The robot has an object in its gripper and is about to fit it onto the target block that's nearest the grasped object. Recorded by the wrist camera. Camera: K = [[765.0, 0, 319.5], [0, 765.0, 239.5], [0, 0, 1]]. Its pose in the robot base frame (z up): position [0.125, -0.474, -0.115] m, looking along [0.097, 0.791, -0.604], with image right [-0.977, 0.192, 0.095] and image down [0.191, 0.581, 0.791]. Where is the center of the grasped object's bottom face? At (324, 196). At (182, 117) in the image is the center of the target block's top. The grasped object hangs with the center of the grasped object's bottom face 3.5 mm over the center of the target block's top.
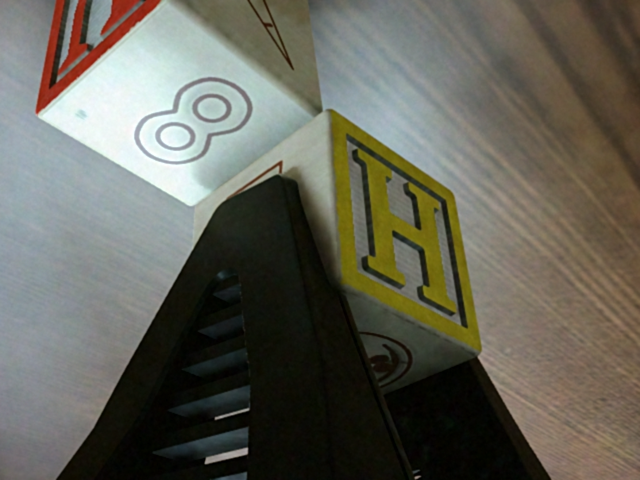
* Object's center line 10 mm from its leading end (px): (327, 247)
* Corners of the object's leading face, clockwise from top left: (193, 201), (327, 102), (455, 191), (323, 267)
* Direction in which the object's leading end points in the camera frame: [-0.04, -0.82, 0.57]
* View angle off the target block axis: 43 deg
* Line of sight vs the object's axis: 52 deg
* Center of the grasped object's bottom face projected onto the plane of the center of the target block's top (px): (322, 180)
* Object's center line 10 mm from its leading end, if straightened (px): (331, 245)

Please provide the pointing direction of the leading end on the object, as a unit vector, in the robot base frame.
[-0.06, -0.04, -1.00]

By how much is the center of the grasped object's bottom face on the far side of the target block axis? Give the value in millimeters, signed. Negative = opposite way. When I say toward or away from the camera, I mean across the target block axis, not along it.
15

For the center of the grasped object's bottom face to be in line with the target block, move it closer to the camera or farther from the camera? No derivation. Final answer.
Closer

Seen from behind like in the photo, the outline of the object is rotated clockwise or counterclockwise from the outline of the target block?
counterclockwise

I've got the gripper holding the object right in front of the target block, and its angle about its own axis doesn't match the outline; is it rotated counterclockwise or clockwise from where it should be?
It's rotated 5° counterclockwise from where it should be.

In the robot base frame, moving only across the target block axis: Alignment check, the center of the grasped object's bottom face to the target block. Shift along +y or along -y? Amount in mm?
19 mm -y

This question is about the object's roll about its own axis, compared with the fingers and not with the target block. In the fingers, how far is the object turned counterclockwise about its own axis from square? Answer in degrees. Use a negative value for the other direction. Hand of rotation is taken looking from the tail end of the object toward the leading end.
5

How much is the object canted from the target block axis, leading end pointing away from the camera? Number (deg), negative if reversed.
-3

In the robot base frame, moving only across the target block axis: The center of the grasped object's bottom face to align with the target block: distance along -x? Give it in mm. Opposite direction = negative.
-17

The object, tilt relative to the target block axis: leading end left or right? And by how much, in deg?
3 deg right

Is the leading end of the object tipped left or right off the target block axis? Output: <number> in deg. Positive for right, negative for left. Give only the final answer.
3

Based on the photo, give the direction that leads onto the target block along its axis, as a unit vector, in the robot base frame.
[0.00, 0.00, -1.00]

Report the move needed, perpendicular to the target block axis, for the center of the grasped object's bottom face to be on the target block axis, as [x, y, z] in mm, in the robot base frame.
[17.2, -19.4, 0.0]
